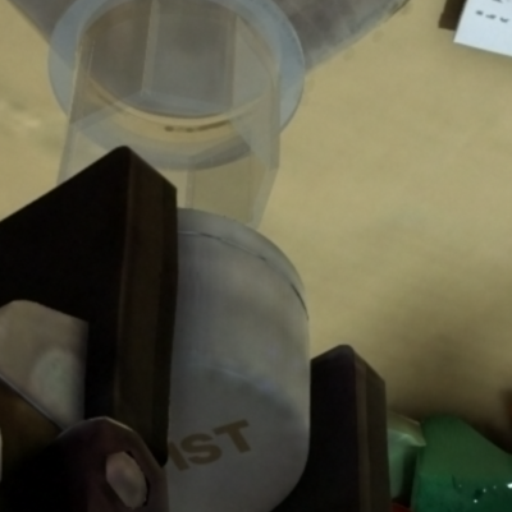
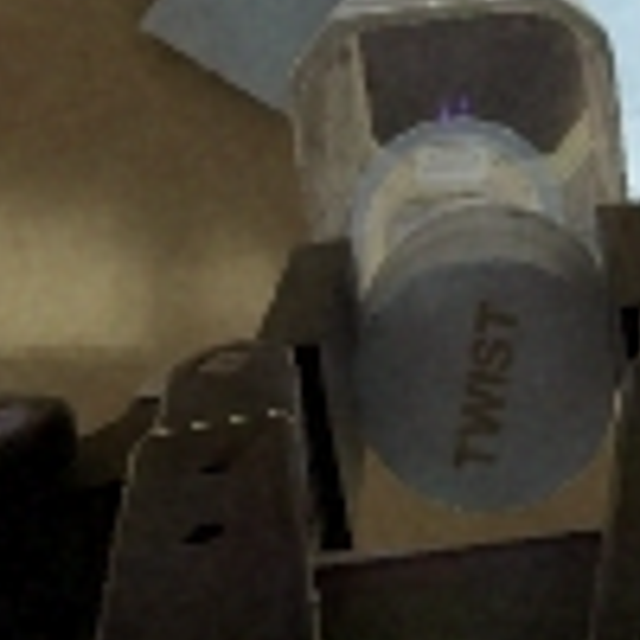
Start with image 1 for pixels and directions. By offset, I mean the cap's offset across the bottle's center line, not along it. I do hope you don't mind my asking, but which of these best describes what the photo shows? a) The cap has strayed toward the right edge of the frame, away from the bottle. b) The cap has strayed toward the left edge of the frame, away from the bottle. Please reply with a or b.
a
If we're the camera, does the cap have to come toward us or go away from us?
toward us
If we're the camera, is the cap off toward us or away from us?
away from us
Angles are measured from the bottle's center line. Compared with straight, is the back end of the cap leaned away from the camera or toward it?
Toward the camera
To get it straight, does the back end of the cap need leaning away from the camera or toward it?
Away from the camera
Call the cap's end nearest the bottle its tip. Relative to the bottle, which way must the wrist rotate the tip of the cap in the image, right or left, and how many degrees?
Right, 3 degrees
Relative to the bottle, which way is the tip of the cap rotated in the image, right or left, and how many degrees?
Left, 3 degrees
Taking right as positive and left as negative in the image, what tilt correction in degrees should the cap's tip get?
3°
